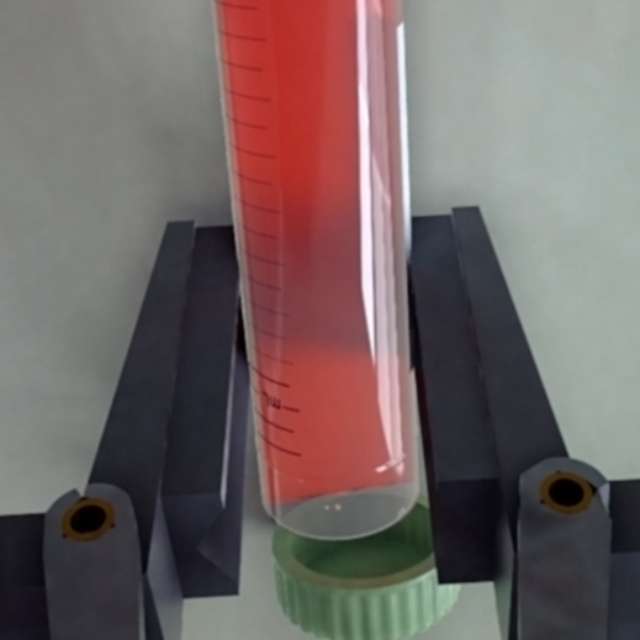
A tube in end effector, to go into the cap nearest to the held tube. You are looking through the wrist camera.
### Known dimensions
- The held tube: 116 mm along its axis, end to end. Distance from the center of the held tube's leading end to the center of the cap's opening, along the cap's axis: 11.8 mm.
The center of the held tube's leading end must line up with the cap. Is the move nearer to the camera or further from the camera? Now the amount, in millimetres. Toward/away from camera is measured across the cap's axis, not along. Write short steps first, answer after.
Leading end at (340, 490), cap at (364, 533)
Gap along the axis ≈ 11.8 mm
Pushed straight in, it lands at (345, 549)
Its miss has a component of 13.7 px nearer to the camera
Scale that way ≈ 3.08 px/mm
Offset = 13.7 / 3.08 = 4.4 mm
Final answer: 4.4 mm further

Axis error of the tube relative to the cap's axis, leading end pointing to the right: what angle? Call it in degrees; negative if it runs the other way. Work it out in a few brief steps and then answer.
Leading end at (340, 490)
50 mm back along its center line: (323, 230)
If it were straight, that would be at (319, 217)
The difference has a component of 3.6 px to the right
At about 6.28 px/mm, that's 3.6 / 6.28 = 0.6 mm
Its tail end leans asin(0.6 / 50) = 1° that way, so its leading end points to the left
Final answer: -1

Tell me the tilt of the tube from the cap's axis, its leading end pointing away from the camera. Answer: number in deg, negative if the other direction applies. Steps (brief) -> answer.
If it were straight, the tube would be seen about 60° from end-on
It's seen about 53° from end-on
Its tail end leans 60 - 53 = 7° nearer to the camera, so its leading end points further from the camera
Final answer: 7
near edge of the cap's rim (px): (369, 579)
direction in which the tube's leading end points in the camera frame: [0.04, 0.91, 0.41]
